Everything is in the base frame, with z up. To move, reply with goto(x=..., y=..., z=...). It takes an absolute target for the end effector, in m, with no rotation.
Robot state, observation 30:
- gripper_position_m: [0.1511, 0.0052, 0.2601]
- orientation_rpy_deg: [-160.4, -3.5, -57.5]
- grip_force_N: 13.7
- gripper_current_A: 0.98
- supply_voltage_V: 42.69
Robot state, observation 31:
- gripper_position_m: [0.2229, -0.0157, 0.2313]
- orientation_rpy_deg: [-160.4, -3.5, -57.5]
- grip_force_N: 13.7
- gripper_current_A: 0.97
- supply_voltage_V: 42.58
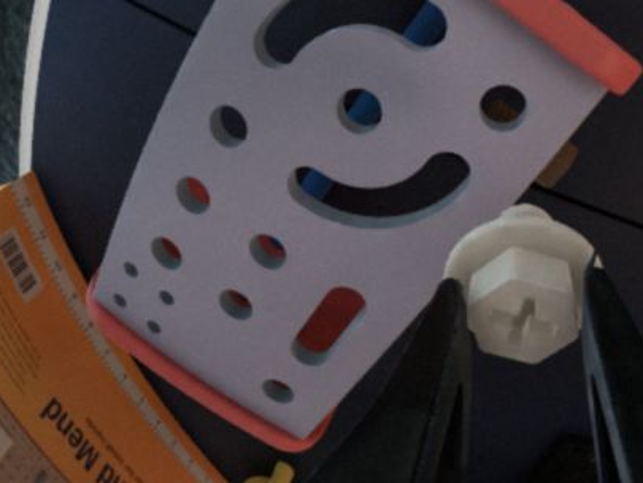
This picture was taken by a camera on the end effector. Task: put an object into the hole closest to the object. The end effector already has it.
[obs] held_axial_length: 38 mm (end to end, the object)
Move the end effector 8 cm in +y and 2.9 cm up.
goto(x=0.2229, y=0.0643, z=0.2603)
